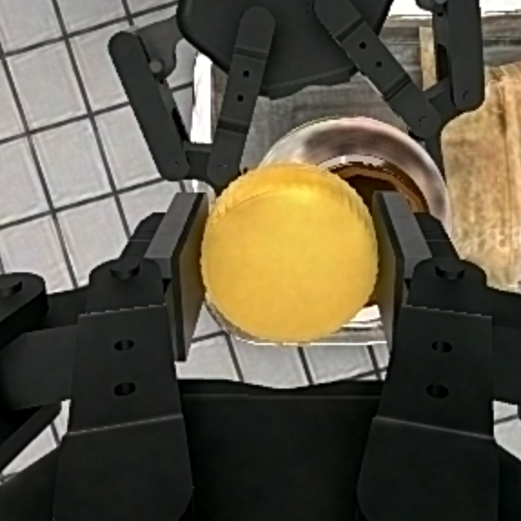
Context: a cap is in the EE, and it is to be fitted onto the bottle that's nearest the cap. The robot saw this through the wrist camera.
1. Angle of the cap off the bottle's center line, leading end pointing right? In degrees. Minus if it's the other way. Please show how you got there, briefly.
Leading end at (289, 241)
10 mm back along its center line: (289, 261)
If it were straight, that would be at (289, 248)
The difference has a component of 0.1 px left
At about 4.56 px/mm, that's 0.1 / 4.56 = 0.0 mm
Its tail end leans asin(0.0 / 10) = 0° that way
=> 0
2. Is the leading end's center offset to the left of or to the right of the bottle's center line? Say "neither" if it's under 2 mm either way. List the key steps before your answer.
Leading end at (289, 241), bottle at (361, 238)
Gap along the axis ≈ 6.7 mm
Pushed straight on, it lands at (289, 237)
Its miss has a component of 71.5 px left
Scale that way ≈ 4.12 px/mm
Offset = 71.5 / 4.12 = 17.4 mm
=> left
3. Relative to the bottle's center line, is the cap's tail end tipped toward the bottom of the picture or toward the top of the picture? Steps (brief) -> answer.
Leading end at (289, 241)
10 mm back along its center line: (289, 261)
If it were straight, that would be at (289, 248)
The difference has a component of 14.0 px toward the bottom of the picture
At about 4.54 px/mm, that's 14.0 / 4.54 = 3.1 mm
Its tail end leans asin(3.1 / 10) = 18° that way, so its leading end points toward the top of the picture
=> down
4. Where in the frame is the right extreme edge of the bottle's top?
(431, 238)
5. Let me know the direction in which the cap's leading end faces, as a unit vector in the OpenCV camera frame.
[0.03, -0.34, 0.94]
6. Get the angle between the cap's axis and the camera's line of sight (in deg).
26°
